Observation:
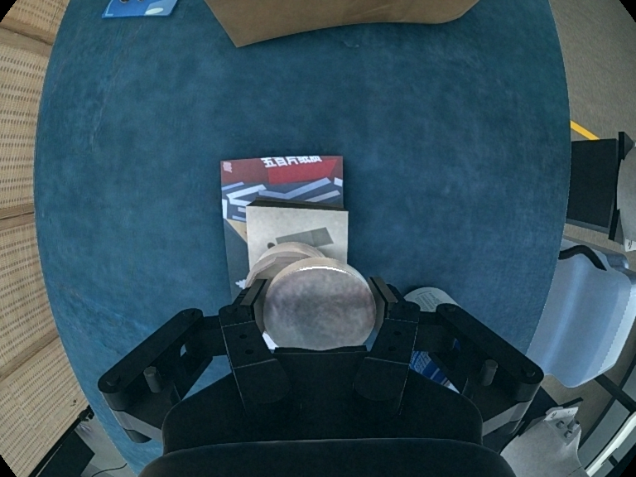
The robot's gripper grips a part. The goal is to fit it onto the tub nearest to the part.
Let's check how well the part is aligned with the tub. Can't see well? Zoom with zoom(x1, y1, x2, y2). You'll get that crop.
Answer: zoom(140, 160, 420, 440)
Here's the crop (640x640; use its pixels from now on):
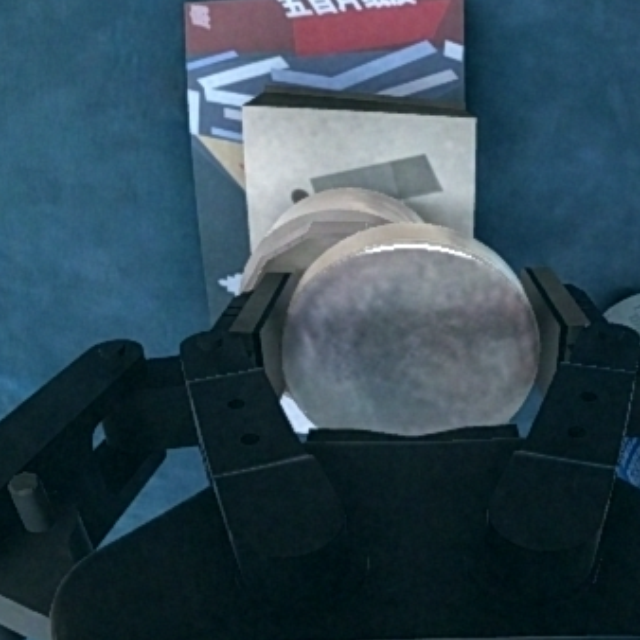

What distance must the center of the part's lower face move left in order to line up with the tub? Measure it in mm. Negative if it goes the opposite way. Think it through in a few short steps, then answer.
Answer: Leading end at (409, 336), tub at (338, 330)
Gap along the axis ≈ 4.6 mm
Pushed straight on, it lands at (409, 328)
Its miss has a component of 70.0 px right
Scale that way ≈ 4.08 px/mm
Offset = 70.0 / 4.08 = 17.2 mm
Answer: 17.2

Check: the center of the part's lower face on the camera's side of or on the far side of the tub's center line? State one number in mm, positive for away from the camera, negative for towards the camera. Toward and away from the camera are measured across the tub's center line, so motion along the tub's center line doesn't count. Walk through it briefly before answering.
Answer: Leading end at (409, 336), tub at (338, 330)
Gap along the axis ≈ 4.6 mm
Pushed straight on, it lands at (409, 328)
Its miss has a component of 10.9 px towards the camera
Scale that way ≈ 3.62 px/mm
Offset = 10.9 / 3.62 = 3.0 mm
Answer: -3.0
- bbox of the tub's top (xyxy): [236, 231, 442, 415]
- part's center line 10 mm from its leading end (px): (409, 358)
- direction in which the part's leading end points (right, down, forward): [-0.01, -0.26, 0.97]
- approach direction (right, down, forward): [0.00, -0.21, 0.98]
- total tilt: 3 deg
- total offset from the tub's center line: 17.4 mm
